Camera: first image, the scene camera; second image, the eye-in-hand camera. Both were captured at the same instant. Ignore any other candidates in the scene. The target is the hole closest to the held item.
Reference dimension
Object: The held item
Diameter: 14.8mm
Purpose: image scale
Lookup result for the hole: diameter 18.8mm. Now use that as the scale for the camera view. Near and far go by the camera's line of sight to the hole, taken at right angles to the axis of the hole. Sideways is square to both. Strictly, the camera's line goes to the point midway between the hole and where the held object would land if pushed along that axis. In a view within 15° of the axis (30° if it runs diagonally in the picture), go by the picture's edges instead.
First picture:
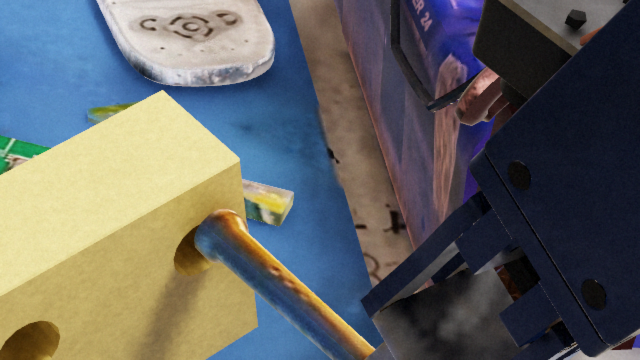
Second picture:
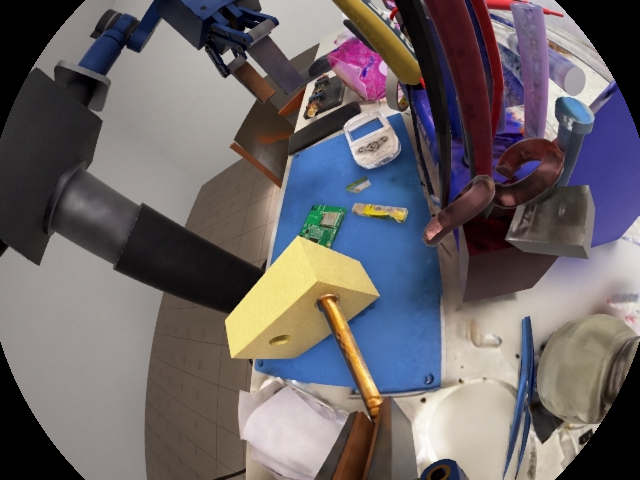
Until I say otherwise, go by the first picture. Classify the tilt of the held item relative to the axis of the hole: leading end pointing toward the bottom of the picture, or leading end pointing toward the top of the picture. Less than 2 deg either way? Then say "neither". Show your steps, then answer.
Leading end at (213, 228)
50 mm back along its center line: (325, 329)
If it were straight, that would be at (324, 334)
The difference has a component of 4.2 px toward the top of the picture
At about 3.85 px/mm, that's 4.2 / 3.85 = 1.1 mm
Its rear end leans asin(1.1 / 50) = 1° that way, so its leading end points toward the bottom of the picture
Answer: neither
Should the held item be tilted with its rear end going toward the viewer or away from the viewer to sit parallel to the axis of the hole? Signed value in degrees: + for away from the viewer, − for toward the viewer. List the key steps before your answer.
If it were straight, the held item would be seen about 53° from end-on
It's seen about 52° from end-on
Its rear end leans 53 - 52 = 1° toward the viewer, so its leading end points away from the viewer
Answer: +1
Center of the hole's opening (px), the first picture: (201, 247)
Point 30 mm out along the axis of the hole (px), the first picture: (265, 309)
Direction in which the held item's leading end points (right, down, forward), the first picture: [-0.63, -0.50, 0.59]
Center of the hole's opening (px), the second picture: (327, 301)
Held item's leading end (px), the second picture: (326, 297)
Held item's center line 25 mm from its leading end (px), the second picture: (341, 331)
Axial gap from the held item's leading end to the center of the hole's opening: 0.7 mm
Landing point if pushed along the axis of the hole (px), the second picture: (326, 297)
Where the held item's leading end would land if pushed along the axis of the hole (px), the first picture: (211, 227)
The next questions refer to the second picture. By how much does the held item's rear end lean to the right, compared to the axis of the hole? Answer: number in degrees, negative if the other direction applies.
-1
